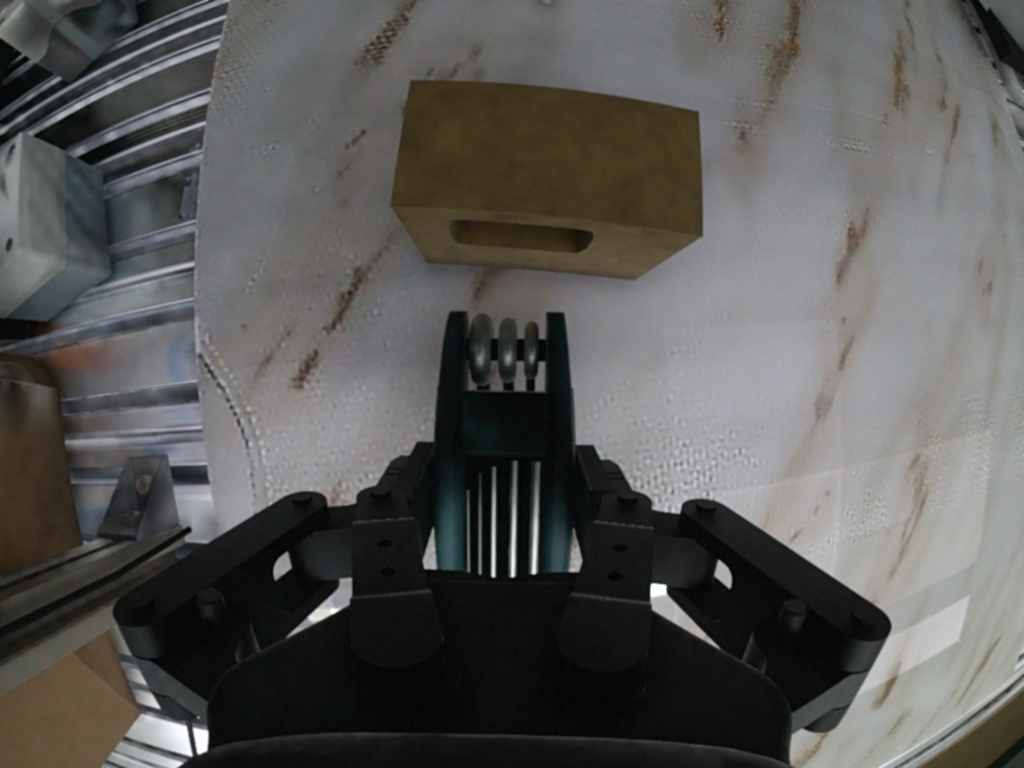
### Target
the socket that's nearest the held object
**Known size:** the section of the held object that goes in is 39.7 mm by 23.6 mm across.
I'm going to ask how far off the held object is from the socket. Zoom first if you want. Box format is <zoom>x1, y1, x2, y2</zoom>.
<zoom>260, 110, 780, 630</zoom>
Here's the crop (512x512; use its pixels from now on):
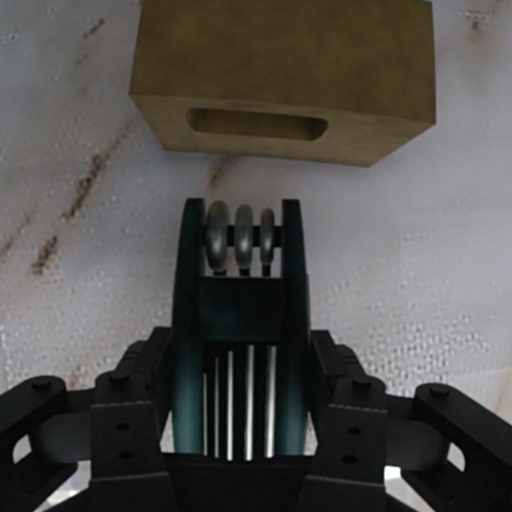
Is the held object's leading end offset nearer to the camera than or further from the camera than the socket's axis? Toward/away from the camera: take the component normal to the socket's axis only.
Nearer
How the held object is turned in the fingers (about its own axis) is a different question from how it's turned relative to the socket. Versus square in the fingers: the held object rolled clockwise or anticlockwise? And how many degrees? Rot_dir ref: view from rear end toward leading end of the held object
Anticlockwise, 2.0°
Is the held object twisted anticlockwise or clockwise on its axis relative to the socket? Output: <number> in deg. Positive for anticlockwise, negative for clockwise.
3.5
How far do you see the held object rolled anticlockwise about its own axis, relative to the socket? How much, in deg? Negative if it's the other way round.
3.5
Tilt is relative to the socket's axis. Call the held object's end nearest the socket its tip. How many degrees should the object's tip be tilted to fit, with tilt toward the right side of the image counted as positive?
3.3°
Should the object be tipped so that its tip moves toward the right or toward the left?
Its tip should move toward the right.
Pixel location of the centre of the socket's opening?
(256, 125)
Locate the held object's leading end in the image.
(243, 198)
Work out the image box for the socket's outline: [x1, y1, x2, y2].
[182, 107, 333, 142]
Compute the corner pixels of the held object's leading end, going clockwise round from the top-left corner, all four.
(183, 195), (301, 197), (298, 201), (189, 200)
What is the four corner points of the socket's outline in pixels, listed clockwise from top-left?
(182, 107), (333, 119), (317, 142), (190, 132)
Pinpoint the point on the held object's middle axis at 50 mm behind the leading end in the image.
(240, 362)
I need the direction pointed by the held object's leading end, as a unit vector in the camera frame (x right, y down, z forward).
[0.02, -1.00, -0.03]
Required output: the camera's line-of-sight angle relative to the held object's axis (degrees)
83.3°
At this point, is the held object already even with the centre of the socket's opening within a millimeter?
No
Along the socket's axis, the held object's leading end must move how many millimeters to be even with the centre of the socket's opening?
25.9 mm
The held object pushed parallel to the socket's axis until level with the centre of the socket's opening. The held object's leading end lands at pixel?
(249, 116)
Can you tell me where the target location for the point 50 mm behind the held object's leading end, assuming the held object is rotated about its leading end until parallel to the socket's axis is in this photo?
(231, 362)
